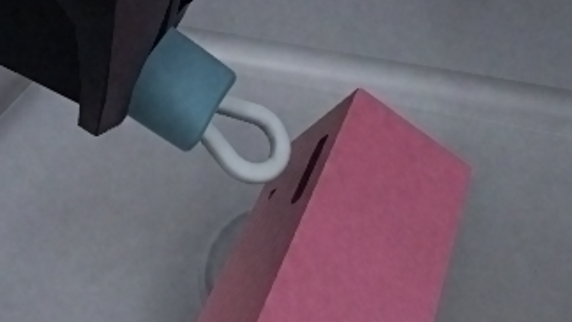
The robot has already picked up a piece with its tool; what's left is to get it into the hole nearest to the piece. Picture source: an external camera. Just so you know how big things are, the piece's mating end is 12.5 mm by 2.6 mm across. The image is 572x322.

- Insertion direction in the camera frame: [0.82, 0.55, 0.15]
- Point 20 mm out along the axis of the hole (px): (201, 94)
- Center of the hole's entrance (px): (309, 168)
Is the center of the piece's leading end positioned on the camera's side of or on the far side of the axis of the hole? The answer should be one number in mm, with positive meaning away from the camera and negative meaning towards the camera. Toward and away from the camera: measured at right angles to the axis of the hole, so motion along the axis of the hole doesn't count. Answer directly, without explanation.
-4
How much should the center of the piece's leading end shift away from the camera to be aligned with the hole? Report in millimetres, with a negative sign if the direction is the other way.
4
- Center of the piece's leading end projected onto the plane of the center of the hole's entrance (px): (308, 181)
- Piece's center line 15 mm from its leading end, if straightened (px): (199, 108)
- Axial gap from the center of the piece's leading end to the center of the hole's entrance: 4 mm
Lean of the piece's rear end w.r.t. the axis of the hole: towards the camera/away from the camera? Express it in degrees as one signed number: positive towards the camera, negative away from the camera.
1
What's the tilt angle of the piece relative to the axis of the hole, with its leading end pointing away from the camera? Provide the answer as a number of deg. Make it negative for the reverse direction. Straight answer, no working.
1
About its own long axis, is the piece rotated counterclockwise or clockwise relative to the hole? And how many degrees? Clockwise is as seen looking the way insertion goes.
Counterclockwise, 1°
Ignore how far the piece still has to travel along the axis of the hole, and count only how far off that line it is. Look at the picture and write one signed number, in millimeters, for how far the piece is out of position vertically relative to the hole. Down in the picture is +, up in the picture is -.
+2 mm
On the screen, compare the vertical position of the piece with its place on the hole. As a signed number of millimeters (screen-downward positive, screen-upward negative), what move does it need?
-2 mm
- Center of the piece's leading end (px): (285, 165)
